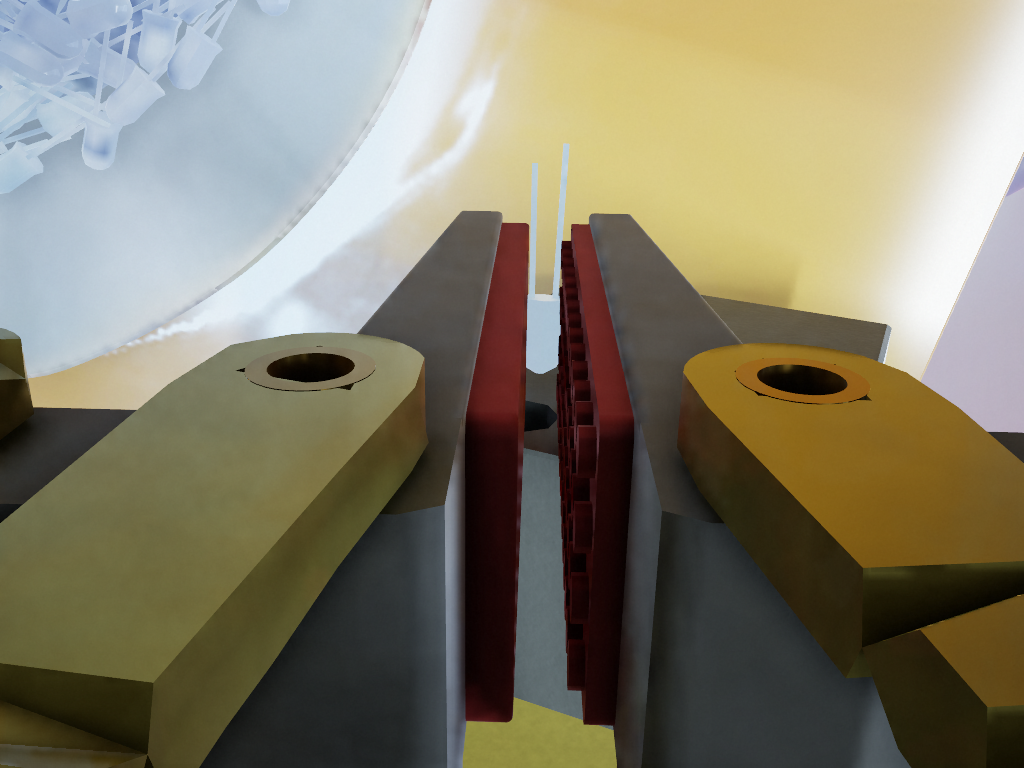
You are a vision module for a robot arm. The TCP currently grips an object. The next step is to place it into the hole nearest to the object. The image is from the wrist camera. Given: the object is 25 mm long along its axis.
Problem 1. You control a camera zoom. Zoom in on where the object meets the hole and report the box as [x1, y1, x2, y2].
[350, 120, 820, 590]
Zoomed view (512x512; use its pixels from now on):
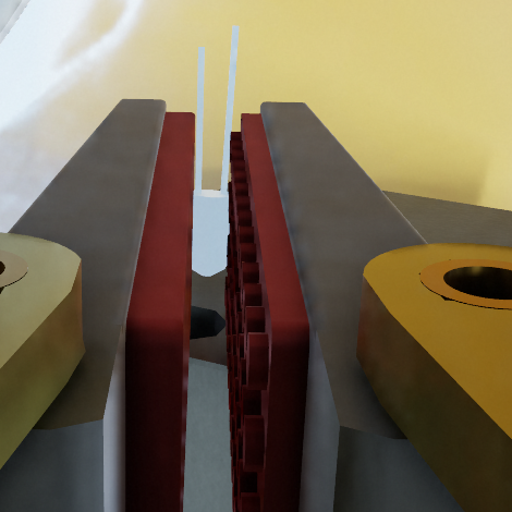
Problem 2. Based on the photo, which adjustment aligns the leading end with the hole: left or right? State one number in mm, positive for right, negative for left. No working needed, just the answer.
-2
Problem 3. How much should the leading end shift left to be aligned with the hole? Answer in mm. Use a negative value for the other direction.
2
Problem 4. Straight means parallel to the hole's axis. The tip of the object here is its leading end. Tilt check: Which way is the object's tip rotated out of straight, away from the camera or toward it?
The tip is rotated 11° toward the camera.
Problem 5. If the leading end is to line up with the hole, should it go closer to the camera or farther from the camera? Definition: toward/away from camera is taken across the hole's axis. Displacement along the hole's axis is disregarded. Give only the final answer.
Farther
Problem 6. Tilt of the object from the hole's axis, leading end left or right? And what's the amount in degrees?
Left, 1°
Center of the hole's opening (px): [186, 321]
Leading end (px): [206, 275]
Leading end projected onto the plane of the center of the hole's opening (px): [202, 347]
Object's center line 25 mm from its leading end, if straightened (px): [218, 30]
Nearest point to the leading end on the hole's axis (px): [189, 251]
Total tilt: 11°
